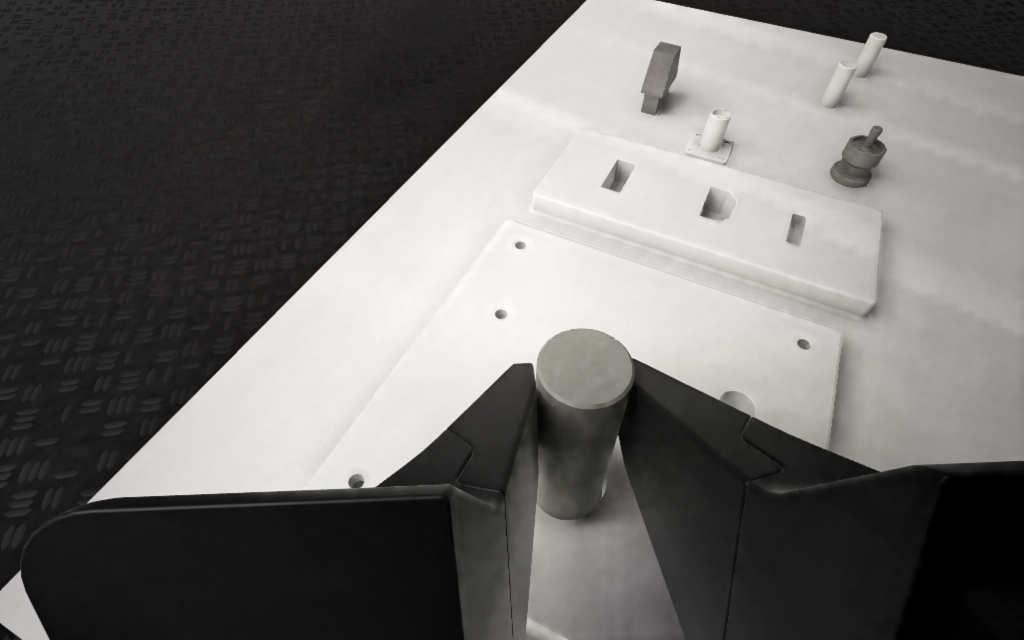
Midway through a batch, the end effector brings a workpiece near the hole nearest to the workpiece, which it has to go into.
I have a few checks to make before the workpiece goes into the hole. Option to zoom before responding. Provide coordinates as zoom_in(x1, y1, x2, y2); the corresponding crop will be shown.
zoom_in(430, 340, 700, 610)
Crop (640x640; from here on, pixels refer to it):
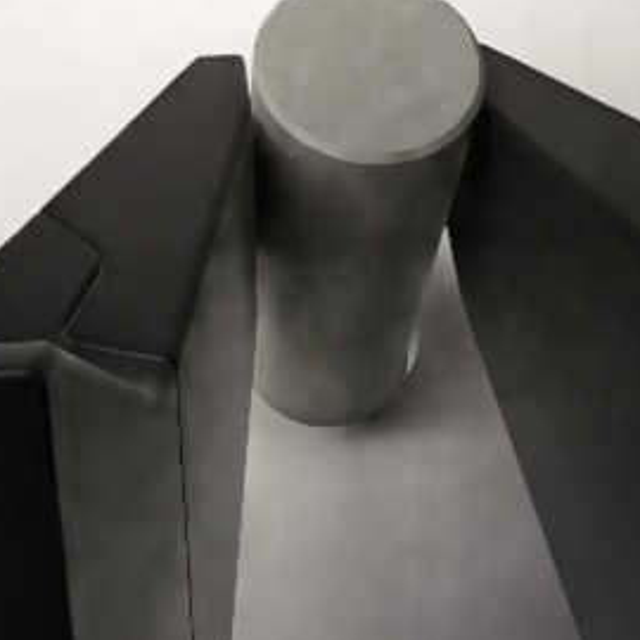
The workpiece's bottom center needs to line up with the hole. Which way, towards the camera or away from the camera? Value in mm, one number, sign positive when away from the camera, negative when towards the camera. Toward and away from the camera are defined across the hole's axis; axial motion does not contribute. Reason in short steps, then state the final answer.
Bottom at (321, 347), hole at (332, 323)
Gap along the axis ≈ 1.4 mm
Pushed straight in, it lands at (319, 352)
Its miss has a component of 31.5 px towards the camera
Scale that way ≈ 9.47 px/mm
Offset = 31.5 / 9.47 = 3.3 mm
So: 3.3
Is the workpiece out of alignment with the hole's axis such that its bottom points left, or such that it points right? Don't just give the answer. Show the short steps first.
Bottom at (321, 347)
30 mm back along its center line: (346, 197)
If it were straight, that would be at (357, 201)
The difference has a component of 11.9 px left
At about 12.56 px/mm, that's 11.9 / 12.56 = 0.9 mm
Its top leans asin(0.9 / 30) = 2° that way, so its bottom points right
So: Right
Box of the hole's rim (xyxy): [247, 244, 417, 408]
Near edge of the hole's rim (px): (312, 405)
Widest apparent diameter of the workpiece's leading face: 166 px
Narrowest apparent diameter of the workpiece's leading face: 154 px
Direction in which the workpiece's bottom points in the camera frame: [0.01, 0.64, 0.77]
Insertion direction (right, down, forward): [-0.02, 0.63, 0.78]
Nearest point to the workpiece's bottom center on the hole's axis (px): (334, 318)
